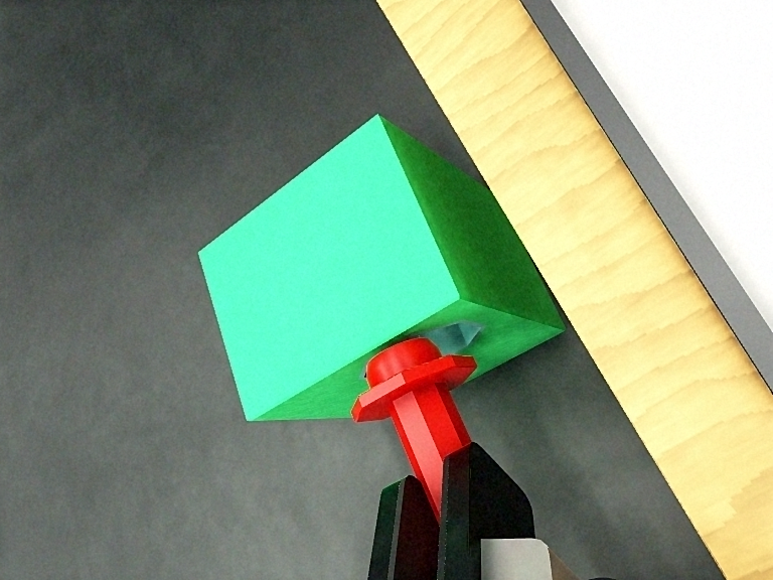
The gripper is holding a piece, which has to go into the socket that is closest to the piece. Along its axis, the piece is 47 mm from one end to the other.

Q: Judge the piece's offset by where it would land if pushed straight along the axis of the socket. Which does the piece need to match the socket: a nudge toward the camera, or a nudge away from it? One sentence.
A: It needs a nudge away from the camera.
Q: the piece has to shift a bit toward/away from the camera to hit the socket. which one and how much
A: away, 15.9 mm
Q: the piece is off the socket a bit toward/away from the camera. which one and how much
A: toward, 15.9 mm
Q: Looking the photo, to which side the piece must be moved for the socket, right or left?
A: Right
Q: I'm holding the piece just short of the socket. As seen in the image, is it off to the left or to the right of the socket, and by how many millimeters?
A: To the left, 5.4 mm
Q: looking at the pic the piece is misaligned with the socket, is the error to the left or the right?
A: to the left
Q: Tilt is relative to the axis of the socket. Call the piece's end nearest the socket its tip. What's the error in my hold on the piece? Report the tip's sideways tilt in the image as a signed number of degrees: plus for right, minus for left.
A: -2°
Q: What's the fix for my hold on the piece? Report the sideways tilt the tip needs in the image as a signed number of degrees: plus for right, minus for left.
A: 2°
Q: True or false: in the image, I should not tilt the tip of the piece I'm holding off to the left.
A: True
